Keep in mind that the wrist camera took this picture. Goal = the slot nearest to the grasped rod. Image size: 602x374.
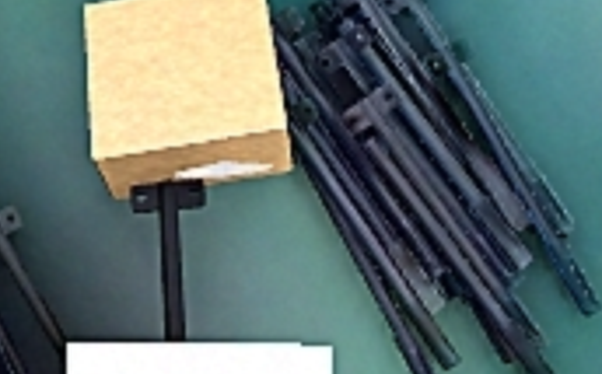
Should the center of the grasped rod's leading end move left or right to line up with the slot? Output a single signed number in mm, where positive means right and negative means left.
13.9
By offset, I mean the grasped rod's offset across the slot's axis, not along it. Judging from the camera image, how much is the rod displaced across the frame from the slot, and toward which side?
13.9 mm toward the left
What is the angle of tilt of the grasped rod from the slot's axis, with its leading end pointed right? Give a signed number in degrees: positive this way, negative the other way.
1.8
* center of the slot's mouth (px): (223, 169)
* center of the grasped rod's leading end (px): (167, 182)
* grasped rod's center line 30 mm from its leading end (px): (173, 294)
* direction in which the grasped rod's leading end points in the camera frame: [-0.02, -0.88, 0.48]
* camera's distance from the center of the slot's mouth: 22.1 cm
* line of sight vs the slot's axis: 59.7°
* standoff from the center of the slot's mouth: 1.2 mm
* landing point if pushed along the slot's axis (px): (166, 178)
